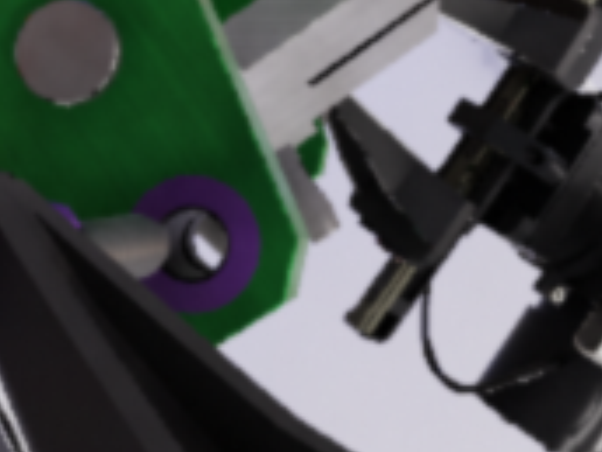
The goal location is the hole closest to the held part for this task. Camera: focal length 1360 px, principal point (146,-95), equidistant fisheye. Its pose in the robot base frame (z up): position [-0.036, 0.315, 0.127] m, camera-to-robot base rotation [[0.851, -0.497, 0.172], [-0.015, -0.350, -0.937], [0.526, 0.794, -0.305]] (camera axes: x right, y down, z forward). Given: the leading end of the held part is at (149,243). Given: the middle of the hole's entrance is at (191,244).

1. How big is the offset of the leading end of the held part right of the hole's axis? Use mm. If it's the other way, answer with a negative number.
-4
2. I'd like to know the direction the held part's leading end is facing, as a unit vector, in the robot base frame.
[0.44, -0.90, 0.06]
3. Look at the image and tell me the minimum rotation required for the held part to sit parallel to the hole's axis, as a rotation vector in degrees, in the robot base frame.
[3, 1, -12]
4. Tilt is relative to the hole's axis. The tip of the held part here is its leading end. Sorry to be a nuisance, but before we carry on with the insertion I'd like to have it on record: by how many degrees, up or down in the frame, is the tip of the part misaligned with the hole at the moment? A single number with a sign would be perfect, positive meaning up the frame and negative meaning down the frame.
+4°
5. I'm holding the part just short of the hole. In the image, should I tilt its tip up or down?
Down
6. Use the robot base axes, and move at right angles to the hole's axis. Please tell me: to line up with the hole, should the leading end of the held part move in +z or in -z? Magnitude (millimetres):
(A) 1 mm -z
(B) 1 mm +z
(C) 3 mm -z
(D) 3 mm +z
D
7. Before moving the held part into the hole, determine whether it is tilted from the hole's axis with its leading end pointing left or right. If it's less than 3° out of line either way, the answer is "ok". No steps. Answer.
Right
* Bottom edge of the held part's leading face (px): (150,269)
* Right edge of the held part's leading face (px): (173,243)
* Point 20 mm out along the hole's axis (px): (157,246)
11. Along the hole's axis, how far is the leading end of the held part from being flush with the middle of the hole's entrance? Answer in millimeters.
Hard to tell from nearly end-on: about 0 to 19 mm. A look from the side would help.
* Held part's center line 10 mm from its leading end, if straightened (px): (130,244)
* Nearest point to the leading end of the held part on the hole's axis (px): (184,244)
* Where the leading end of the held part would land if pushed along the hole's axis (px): (157,242)
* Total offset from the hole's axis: 5 mm
